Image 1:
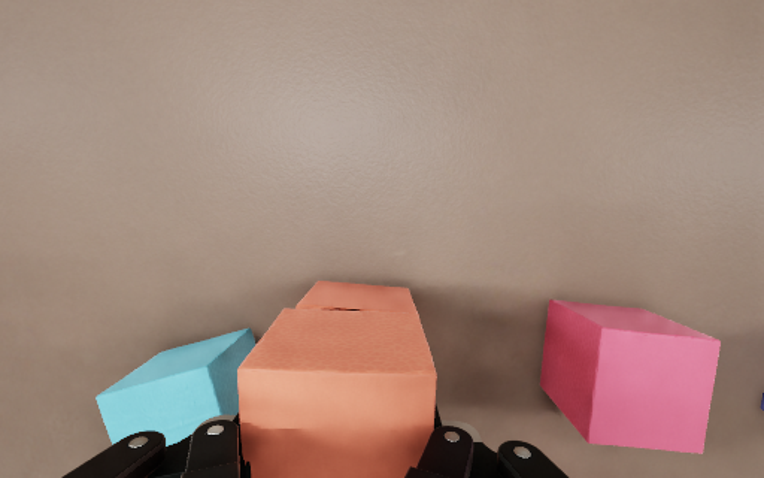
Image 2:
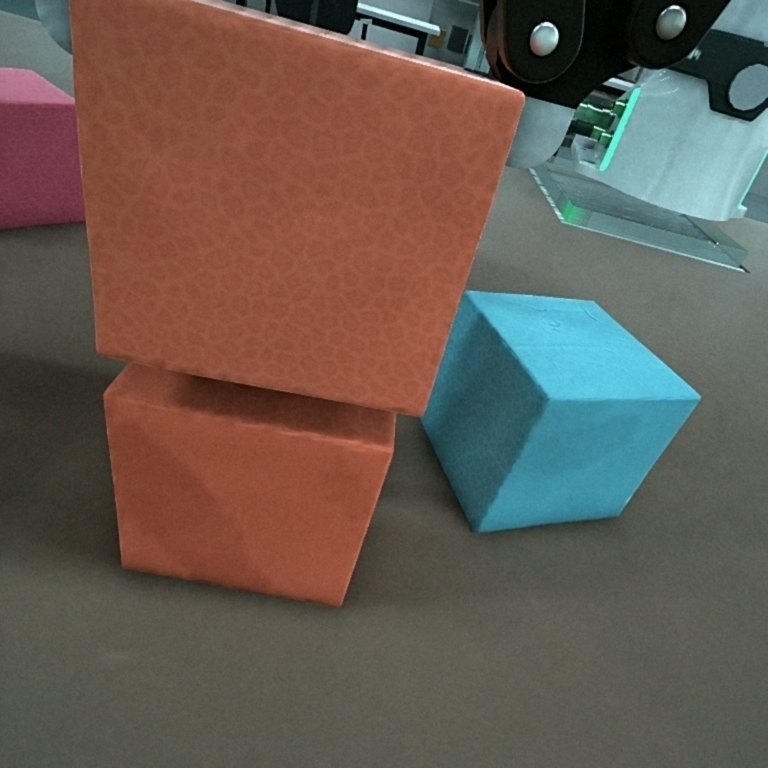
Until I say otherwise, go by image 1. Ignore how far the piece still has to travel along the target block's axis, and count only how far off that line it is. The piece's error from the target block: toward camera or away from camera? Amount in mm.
Toward camera, 5.0 mm.

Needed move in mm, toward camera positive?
-5.0 mm

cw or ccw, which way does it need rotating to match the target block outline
cw

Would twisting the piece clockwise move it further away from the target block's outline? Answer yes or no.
No

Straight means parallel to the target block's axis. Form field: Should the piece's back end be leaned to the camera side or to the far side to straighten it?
The back end should be leaned 3° to the camera side.

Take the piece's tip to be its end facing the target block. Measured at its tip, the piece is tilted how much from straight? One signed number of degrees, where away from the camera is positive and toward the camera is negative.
-3°
